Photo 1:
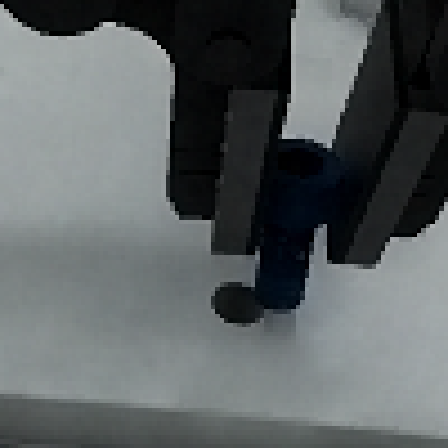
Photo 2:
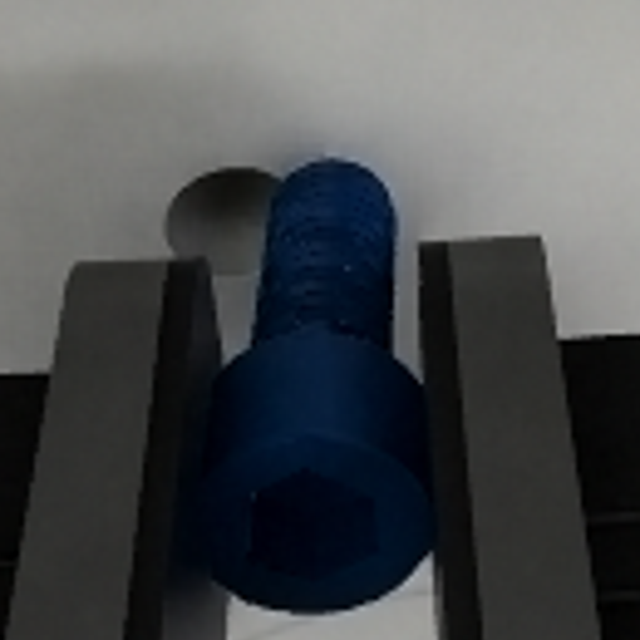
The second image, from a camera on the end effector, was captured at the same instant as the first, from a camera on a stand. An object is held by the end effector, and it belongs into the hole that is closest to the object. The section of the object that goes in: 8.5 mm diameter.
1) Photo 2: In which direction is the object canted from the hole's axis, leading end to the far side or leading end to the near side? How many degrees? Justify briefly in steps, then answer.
Leading end at (333,211)
20 mm back along its center line: (319,425)
If it were straight, that would be at (363,432)
The difference has a component of 10.5 px to the near side
At about 13.17 px/mm, that's 10.5 / 13.17 = 0.8 mm
Its back end leans asin(0.8 / 20) = 2° that way, so its leading end points to the far side
Answer: 2 degrees to the far side
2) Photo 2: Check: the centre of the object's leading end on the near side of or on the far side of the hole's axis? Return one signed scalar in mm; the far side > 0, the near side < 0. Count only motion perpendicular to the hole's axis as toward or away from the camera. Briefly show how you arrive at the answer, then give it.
Photo 2: leading end at (333,211), hole at (235,225)
Photo 1: leading end at (278,296), hole at (238,303)
Let g be the gap along the axis, d the offset away from photo 2's camera, and s the offset to the right in photo 2
s ≈ 6.5 mm
In photo 2 it looks -0.4 mm out along the axis: 0.62 g + 0.79 d - 0.03 s = -0.4
In photo 1 it looks 3.0 mm out along the axis: 0.68 g - 0.71 d + 0.17 s = 3.0
Solving: g = 1.4 mm, d = -1.3 mm
Answer: -1.3
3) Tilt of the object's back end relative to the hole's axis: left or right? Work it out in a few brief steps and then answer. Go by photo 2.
Leading end at (333,211)
20 mm back along its center line: (319,425)
If it were straight, that would be at (363,432)
The difference has a component of 42.8 px left
At about 18.03 px/mm, that's 42.8 / 18.03 = 2.4 mm
Its back end leans asin(2.4 / 20) = 7° that way, so its leading end points right
Answer: left
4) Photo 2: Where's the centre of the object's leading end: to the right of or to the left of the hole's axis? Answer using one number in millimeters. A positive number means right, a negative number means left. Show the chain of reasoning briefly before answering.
Leading end at (333,211), hole at (235,225)
Gap along the axis ≈ 1.4 mm
Pushed straight in, it lands at (331,198)
Its miss has a component of 99.0 px right
Scale that way ≈ 15.23 px/mm
Offset = 99.0 / 15.23 = 6.5 mm
Answer: +6.5
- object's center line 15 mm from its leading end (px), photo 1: (289,230)
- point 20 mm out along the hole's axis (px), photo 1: (266,217)
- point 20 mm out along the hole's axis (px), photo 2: (247,446)
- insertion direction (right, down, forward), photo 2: [-0.17, -0.48, 0.86]
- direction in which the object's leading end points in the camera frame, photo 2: [-0.05, -0.45, 0.89]
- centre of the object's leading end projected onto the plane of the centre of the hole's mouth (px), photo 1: (276,301)
